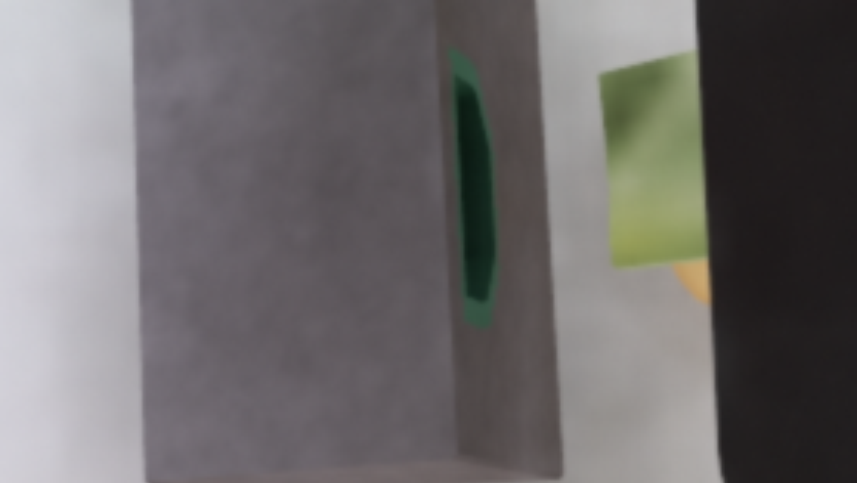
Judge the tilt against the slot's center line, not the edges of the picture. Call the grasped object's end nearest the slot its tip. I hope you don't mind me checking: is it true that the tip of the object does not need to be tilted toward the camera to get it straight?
No
